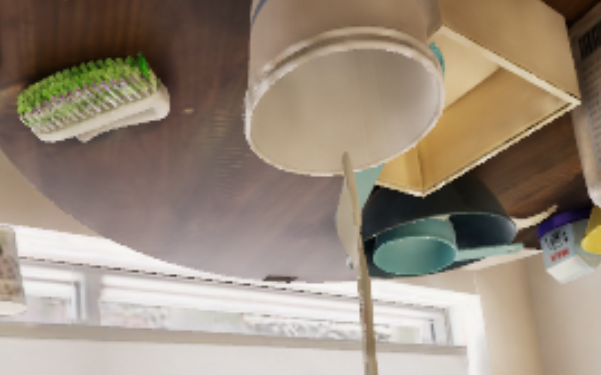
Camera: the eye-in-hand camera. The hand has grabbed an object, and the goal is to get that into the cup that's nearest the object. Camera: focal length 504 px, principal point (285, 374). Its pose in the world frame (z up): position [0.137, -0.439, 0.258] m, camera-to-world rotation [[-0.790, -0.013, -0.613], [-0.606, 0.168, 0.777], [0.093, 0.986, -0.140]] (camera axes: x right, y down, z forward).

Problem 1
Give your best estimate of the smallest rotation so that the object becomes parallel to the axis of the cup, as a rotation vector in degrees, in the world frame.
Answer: [-15, -16, 0]
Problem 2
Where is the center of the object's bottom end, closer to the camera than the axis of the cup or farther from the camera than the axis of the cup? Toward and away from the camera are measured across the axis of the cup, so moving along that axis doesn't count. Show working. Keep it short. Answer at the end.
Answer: Leading end at (347, 167), cup at (341, 122)
Gap along the axis ≈ 19.5 mm
Pushed straight in, it lands at (342, 127)
Its miss has a component of 5.3 px farther from the camera
Scale that way ≈ 1.37 px/mm
Offset = 5.3 / 1.37 = 3.9 mm
Answer: Farther
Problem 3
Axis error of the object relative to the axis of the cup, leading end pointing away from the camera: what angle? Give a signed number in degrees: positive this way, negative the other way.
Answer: +22
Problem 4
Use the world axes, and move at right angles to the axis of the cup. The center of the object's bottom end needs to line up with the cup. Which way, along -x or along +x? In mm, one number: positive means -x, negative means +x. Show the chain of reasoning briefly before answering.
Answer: Move right ≈ -0.2 mm, along [-0.67, -0.74, 0.00]
Move farther from the camera ≈ -3.9 mm, along [-0.74, 0.67, 0.00]
x: -0.2 × -0.67 + -3.9 × -0.74 = 3.0 mm
Answer: -3.0
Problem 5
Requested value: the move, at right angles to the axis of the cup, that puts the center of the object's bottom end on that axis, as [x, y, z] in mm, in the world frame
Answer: [3.0, -2.5, 0.0]
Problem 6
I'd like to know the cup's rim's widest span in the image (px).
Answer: 193 px
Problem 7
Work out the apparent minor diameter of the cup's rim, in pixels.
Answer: 118 px
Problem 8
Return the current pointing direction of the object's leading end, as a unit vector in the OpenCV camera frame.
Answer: [-0.02, -0.87, 0.49]
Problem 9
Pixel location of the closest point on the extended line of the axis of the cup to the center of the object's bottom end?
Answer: (346, 163)
